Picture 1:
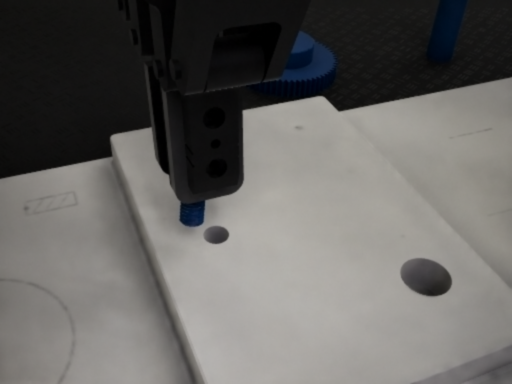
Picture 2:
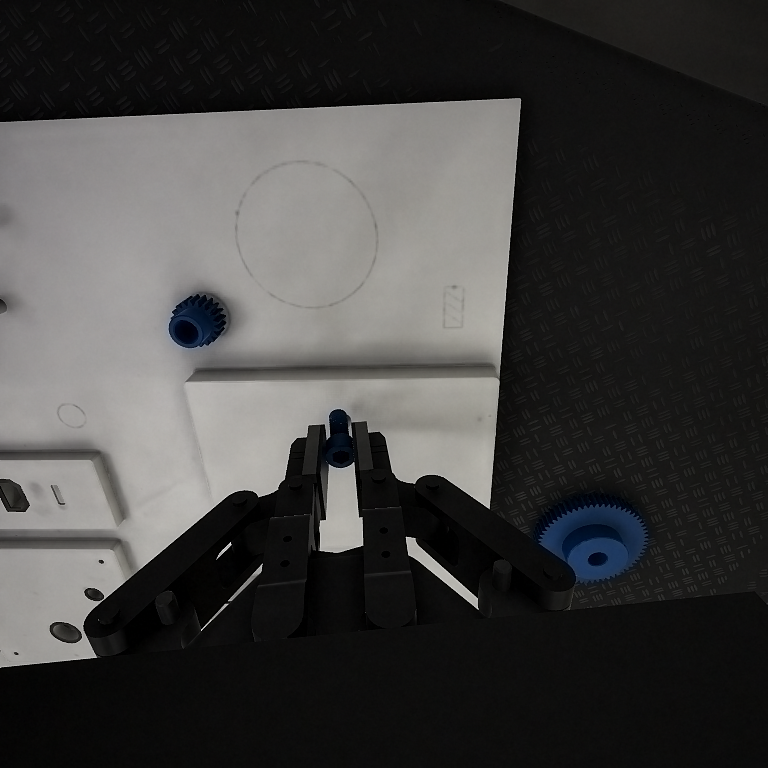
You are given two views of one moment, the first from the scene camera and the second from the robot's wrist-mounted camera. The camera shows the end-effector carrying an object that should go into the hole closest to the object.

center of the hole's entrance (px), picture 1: (216, 234)
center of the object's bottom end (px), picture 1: (191, 220)
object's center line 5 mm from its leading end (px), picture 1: (192, 208)
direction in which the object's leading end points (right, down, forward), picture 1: [-0.09, 0.88, 0.47]
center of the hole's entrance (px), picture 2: (342, 421)
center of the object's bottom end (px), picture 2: (337, 415)
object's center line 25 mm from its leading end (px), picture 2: (340, 451)
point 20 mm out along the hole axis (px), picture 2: (336, 444)
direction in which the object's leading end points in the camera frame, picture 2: [-0.12, -0.55, 0.83]
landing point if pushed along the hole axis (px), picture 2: (340, 405)
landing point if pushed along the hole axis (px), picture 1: (192, 240)
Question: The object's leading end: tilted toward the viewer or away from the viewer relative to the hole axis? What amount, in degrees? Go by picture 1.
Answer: toward, 11°
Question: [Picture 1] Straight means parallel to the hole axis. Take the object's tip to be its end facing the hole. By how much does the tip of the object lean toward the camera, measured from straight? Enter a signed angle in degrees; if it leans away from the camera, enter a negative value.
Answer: 11°
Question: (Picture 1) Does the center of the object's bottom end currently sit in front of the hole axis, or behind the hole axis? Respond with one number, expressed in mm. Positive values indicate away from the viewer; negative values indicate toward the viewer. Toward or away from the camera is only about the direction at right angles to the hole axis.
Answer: -2.8
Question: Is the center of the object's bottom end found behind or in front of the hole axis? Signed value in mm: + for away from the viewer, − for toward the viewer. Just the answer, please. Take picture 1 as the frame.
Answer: -2.8
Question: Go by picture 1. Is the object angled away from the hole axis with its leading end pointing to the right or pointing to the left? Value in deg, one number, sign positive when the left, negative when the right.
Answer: 4
